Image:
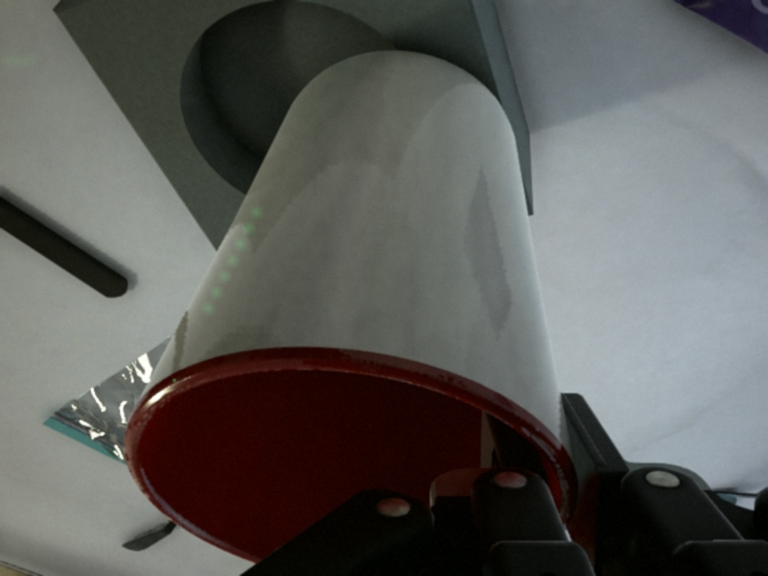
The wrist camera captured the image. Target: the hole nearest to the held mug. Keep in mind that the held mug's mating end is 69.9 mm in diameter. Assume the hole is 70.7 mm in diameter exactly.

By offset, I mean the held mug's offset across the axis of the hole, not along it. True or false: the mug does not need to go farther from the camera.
True
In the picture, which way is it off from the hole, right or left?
right
